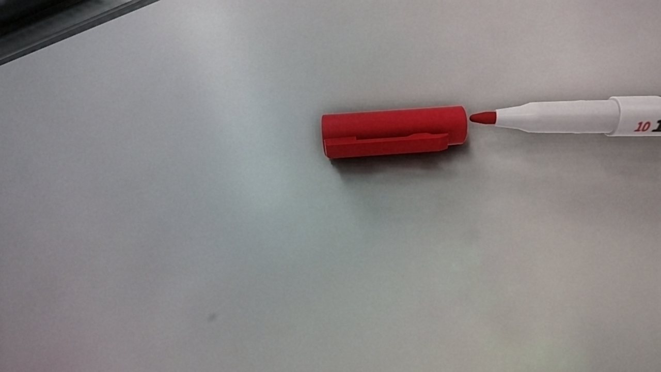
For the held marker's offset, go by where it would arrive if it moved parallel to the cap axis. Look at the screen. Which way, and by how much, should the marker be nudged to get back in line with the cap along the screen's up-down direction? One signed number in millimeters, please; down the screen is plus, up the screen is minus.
+1.6 mm
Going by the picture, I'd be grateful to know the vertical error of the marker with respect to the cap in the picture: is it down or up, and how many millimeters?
Up, 1.6 mm
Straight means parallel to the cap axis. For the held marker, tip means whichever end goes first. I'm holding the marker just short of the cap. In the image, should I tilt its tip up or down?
Down
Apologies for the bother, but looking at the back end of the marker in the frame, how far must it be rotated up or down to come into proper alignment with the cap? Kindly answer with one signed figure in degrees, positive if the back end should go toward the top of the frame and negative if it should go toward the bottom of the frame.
+4°
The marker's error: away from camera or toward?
Toward the camera.
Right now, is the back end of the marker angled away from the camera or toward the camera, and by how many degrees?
Toward the camera, 6 degrees
